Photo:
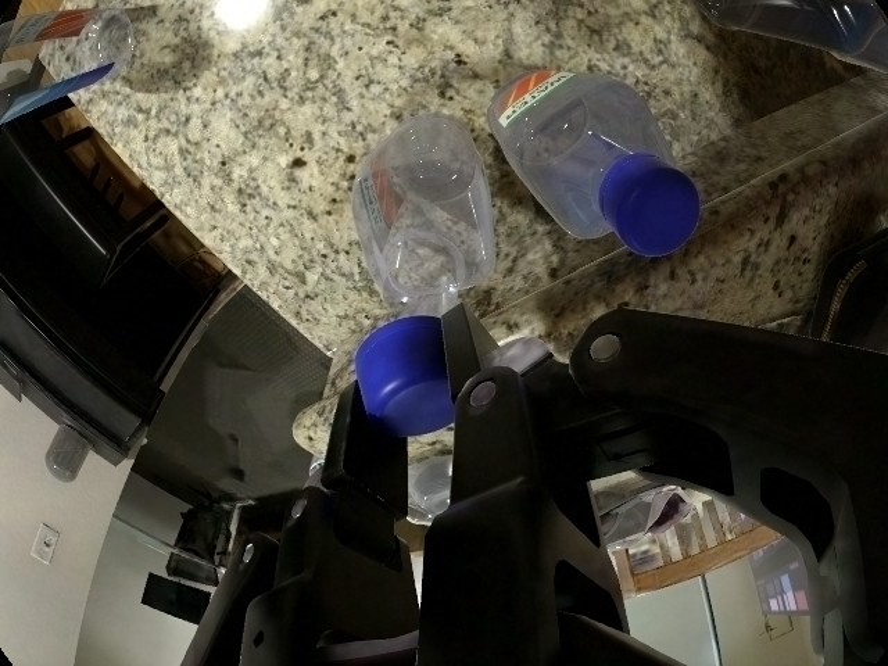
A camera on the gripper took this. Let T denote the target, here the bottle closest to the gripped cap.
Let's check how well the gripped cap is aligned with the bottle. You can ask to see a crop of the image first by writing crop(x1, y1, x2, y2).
crop(310, 240, 520, 450)
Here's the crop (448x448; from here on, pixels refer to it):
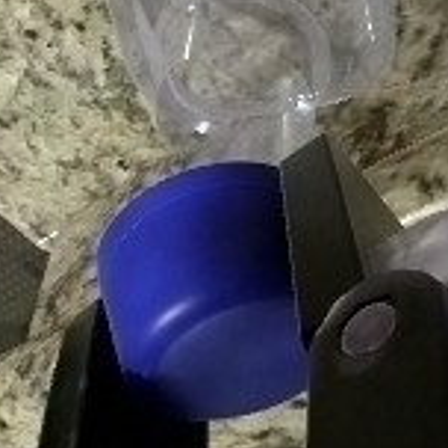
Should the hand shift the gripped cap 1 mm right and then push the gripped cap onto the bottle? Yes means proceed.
No. Tilt the gripped cap's tail end 19° left and 3° to the near side, pivoting on its leading end. Then make that move, and push it straight on.
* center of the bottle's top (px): (233, 114)
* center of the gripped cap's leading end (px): (211, 248)
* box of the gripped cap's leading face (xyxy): [96, 158, 321, 321]
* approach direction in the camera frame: [0.00, -0.67, 0.74]
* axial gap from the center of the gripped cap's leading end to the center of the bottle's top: 29 mm
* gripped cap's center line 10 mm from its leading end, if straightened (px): (206, 306)
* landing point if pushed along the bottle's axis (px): (224, 115)
